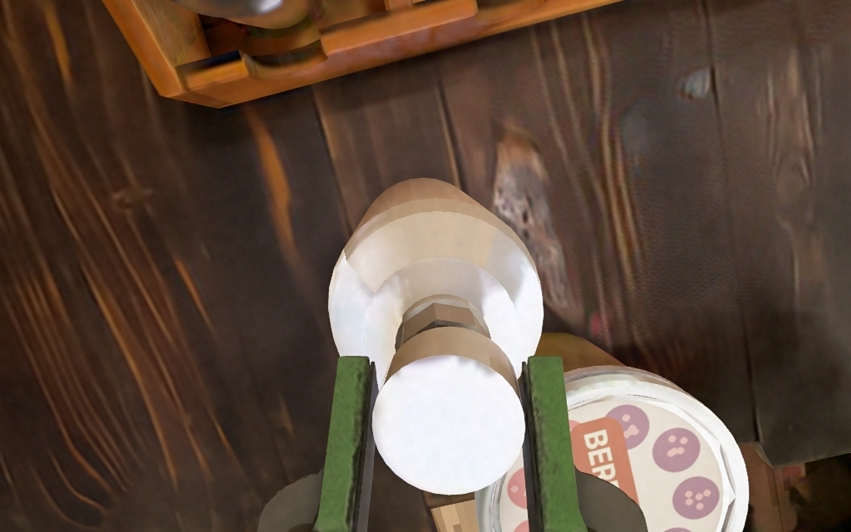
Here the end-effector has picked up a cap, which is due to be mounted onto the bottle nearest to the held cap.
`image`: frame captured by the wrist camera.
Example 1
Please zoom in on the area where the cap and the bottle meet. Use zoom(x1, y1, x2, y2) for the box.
zoom(350, 280, 550, 480)
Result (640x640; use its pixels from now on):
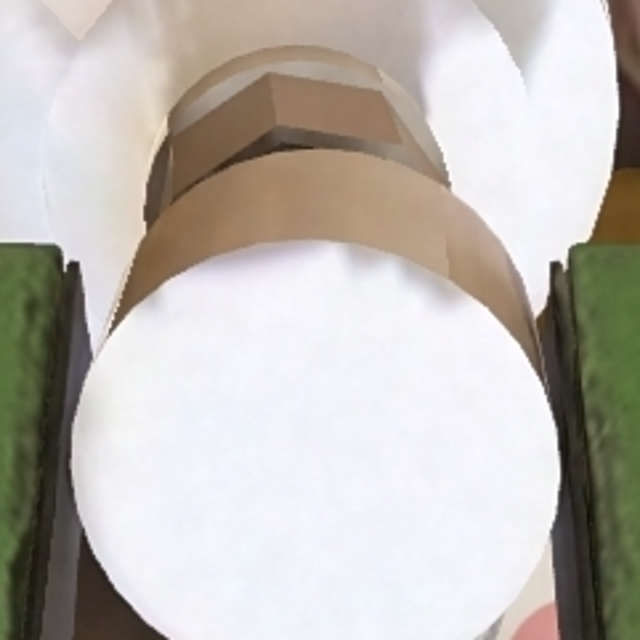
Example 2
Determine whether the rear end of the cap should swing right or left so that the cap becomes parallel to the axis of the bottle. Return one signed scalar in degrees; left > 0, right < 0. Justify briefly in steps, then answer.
Leading end at (322, 352)
20 mm back along its center line: (312, 482)
If it were straight, that would be at (344, 474)
The difference has a component of 33.6 px left
At about 15.01 px/mm, that's 33.6 / 15.01 = 2.2 mm
Its rear end leans asin(2.2 / 20) = 6° that way, so its leading end points right
Answer: -6
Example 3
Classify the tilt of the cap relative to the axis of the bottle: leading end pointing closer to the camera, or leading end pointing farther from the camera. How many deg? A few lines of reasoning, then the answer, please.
Leading end at (322, 352)
20 mm back along its center line: (312, 482)
If it were straight, that would be at (344, 474)
The difference has a component of 2.5 px farther from the camera
At about 13.93 px/mm, that's 2.5 / 13.93 = 0.2 mm
Its rear end leans asin(0.2 / 20) = 1° that way, so its leading end points closer to the camera
Answer: Closer, 1°
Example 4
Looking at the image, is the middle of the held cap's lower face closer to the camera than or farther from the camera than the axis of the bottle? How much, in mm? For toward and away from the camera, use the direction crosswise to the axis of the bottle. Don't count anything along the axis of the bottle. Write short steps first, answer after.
Leading end at (322, 352), bottle at (311, 280)
Gap along the axis ≈ 13.5 mm
Pushed straight on, it lands at (310, 288)
Its miss has a component of 6.9 px farther from the camera
Scale that way ≈ 11.28 px/mm
Offset = 6.9 / 11.28 = 0.6 mm
Answer: Farther, 0.6 mm
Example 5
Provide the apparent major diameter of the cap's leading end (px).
427 px
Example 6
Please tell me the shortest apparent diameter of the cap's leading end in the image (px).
394 px
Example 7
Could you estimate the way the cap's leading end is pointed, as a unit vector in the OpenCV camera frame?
[0.08, -0.22, 0.97]
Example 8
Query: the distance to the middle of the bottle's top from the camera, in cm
15.9 cm
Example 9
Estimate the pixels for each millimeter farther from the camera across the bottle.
11.3
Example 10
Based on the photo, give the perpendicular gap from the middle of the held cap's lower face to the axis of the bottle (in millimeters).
0.7 mm
